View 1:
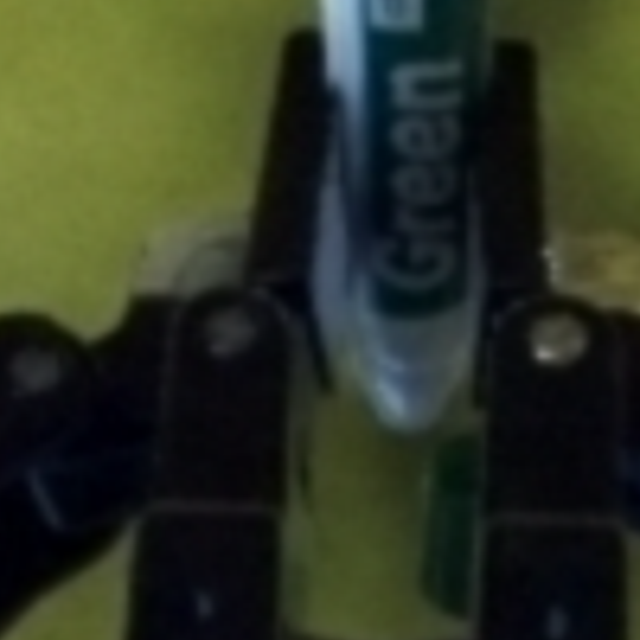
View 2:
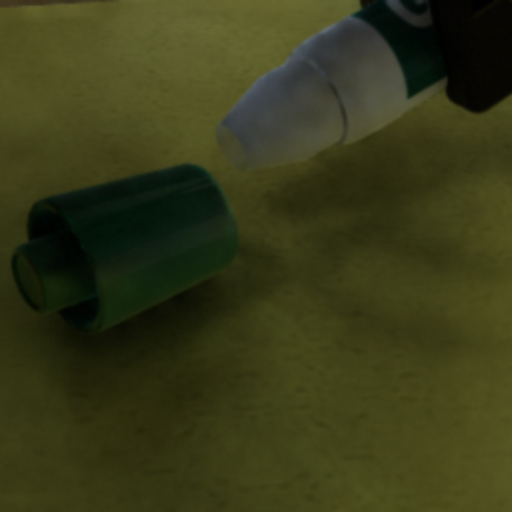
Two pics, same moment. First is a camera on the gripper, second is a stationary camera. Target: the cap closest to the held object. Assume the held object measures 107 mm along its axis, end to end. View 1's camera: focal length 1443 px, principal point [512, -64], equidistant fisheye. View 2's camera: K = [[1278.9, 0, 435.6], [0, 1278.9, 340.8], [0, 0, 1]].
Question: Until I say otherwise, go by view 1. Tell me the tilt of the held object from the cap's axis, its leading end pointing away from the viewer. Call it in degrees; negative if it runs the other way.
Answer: 13
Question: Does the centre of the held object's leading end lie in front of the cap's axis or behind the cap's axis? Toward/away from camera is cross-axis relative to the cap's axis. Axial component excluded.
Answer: In front
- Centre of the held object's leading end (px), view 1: [408, 409]
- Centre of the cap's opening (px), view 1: [483, 466]
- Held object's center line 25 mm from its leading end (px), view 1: [408, 281]
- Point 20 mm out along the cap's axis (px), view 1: [486, 352]
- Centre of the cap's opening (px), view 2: [206, 216]
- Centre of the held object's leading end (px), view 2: [231, 148]
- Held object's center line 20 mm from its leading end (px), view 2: [333, 90]
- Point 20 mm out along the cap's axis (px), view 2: [315, 176]
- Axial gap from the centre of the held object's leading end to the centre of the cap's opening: 12 mm
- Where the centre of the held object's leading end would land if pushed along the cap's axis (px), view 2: [164, 170]
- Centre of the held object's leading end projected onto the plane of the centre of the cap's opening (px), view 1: [409, 475]
